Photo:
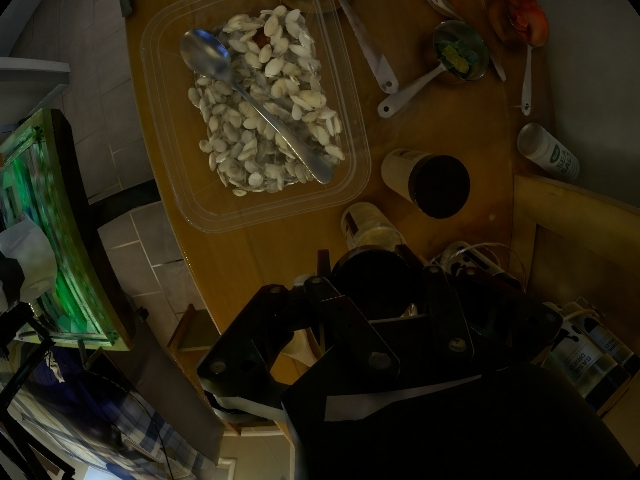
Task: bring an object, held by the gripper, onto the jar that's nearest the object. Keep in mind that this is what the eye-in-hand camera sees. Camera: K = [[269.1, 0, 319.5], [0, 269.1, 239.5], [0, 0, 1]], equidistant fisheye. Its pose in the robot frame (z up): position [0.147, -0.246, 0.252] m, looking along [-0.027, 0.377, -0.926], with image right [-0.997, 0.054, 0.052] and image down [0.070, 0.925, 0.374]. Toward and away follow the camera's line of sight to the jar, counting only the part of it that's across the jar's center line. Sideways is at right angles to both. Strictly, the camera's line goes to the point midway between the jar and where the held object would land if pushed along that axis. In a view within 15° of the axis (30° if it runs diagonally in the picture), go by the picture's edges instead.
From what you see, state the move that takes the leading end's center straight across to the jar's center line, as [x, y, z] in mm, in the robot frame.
[-20.1, 7.6, 0.0]
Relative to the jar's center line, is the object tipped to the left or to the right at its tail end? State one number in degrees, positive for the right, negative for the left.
5
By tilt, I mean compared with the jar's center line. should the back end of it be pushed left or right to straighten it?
left
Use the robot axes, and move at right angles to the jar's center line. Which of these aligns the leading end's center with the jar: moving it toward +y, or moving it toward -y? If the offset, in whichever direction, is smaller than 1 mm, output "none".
+y
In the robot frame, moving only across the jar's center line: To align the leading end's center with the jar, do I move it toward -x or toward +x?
-x
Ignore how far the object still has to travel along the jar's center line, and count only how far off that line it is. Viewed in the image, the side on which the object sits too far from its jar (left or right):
Left
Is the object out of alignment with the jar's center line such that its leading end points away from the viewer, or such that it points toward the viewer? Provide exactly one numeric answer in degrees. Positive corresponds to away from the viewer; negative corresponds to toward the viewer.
10
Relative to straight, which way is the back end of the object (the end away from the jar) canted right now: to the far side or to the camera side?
Camera side
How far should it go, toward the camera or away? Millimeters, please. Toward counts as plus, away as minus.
-15.5 mm
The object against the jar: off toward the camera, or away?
toward the camera
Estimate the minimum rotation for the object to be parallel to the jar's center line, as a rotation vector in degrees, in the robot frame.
[-11, 1, 0]
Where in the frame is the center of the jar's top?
[384, 261]
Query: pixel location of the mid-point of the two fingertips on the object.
[360, 259]
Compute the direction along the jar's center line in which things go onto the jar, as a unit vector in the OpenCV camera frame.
[-0.05, -0.37, 0.93]
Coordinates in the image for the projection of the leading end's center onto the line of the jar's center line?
[402, 291]
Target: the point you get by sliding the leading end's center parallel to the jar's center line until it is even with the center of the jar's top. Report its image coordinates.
[356, 253]
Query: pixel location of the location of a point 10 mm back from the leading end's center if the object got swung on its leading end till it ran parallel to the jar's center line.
[373, 293]
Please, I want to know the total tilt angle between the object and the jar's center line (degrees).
11
